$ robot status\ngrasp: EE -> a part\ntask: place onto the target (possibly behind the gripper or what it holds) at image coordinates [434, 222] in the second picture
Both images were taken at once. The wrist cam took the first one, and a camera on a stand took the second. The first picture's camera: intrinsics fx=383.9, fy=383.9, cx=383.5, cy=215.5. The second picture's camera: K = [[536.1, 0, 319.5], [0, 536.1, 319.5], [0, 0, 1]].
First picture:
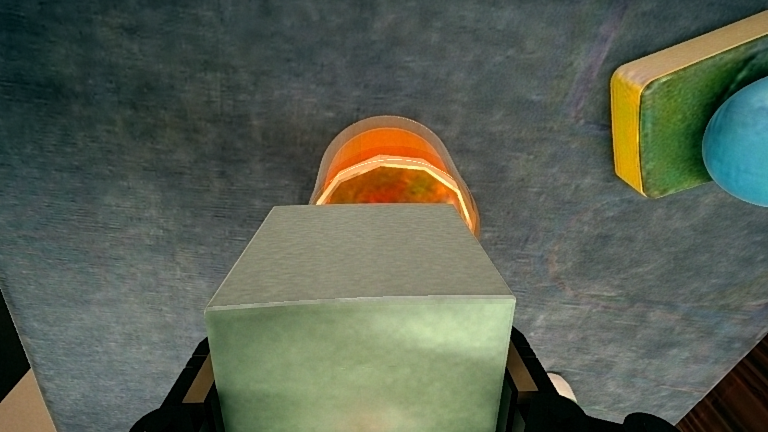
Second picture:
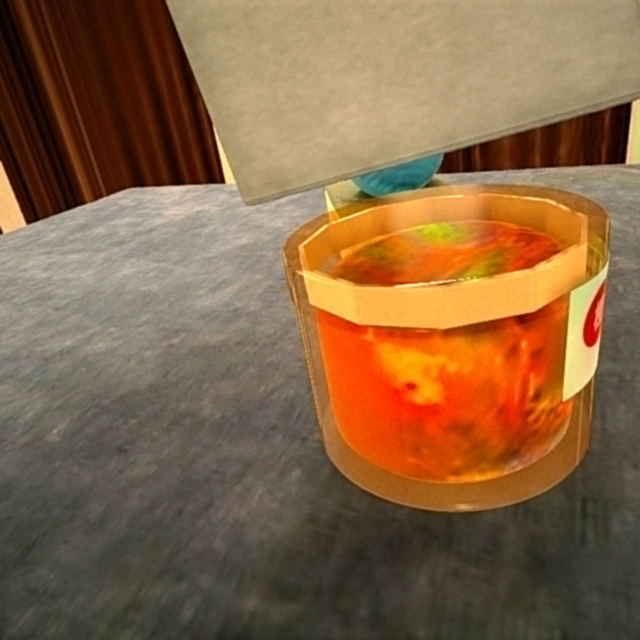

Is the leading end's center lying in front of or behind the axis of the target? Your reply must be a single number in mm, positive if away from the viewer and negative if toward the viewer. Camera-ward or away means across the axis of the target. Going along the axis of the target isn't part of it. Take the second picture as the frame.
-13
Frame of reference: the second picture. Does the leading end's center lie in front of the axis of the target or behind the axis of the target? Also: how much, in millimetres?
13 mm in front
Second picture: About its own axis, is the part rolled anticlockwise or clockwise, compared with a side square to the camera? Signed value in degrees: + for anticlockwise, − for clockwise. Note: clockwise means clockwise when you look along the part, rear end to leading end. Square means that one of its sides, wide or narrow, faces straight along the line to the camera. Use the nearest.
-8
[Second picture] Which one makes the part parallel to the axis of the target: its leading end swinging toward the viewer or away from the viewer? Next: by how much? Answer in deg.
1° away
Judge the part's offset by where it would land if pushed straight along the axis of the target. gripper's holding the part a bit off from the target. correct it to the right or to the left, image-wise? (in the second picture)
to the left
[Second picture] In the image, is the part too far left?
No
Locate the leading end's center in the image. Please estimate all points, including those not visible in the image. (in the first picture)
(365, 281)
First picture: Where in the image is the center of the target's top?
(392, 239)
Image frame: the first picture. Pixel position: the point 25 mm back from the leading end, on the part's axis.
(365, 317)
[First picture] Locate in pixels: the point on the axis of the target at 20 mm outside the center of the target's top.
(395, 265)
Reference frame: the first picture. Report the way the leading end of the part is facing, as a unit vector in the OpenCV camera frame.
[-0.04, -0.37, 0.93]
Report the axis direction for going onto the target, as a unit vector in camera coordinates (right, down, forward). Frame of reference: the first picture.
[-0.04, -0.51, 0.86]
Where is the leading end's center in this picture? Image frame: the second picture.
(437, 130)
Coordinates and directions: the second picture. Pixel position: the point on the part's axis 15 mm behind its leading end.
(422, 62)
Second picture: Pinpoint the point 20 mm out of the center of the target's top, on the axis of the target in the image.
(429, 147)
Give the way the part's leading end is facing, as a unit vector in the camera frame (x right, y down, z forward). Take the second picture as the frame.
[0.31, 0.88, 0.37]
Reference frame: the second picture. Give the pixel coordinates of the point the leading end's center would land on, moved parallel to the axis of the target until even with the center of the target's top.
(444, 237)
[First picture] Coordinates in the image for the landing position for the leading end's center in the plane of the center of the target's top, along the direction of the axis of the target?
(365, 246)
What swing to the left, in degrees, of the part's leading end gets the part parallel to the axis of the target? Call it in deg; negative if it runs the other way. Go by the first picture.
-1
